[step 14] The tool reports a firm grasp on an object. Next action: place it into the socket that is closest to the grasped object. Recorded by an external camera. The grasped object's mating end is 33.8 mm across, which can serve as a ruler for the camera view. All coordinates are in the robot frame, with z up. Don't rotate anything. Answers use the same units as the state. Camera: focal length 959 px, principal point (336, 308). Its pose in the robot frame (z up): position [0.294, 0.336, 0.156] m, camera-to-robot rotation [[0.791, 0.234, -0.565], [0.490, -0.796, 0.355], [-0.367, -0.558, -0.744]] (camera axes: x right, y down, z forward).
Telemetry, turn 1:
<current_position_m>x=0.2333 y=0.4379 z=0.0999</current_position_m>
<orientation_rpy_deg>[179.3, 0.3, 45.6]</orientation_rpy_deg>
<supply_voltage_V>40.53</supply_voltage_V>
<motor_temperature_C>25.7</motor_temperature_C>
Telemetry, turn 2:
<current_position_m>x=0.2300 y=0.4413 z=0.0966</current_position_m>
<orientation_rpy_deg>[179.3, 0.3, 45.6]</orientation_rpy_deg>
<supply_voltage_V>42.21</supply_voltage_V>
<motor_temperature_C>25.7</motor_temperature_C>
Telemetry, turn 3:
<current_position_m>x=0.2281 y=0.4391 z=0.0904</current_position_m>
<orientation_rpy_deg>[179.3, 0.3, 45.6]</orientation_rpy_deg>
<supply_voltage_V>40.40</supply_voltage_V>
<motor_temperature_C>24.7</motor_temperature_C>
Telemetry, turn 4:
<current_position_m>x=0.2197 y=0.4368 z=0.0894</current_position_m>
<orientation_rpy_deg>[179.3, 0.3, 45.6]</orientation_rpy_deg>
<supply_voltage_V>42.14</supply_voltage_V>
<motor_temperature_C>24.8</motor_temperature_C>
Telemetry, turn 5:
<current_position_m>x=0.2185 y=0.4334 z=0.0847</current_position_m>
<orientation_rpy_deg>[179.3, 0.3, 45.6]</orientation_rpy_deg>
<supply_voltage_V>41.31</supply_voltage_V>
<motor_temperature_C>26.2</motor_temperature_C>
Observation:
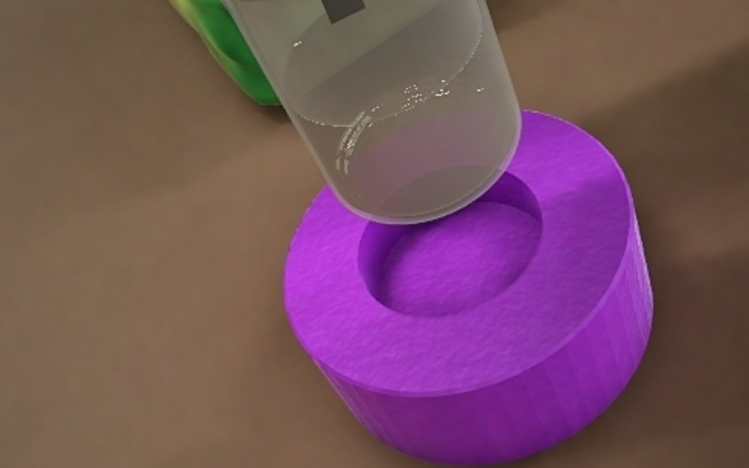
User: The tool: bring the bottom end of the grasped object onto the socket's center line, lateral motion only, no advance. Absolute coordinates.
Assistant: x=0.2185 y=0.4296 z=0.0847
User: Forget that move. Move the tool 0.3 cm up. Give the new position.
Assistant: x=0.2185 y=0.4334 z=0.0877
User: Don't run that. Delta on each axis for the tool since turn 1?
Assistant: x=-0.0148 y=-0.0045 z=-0.0152
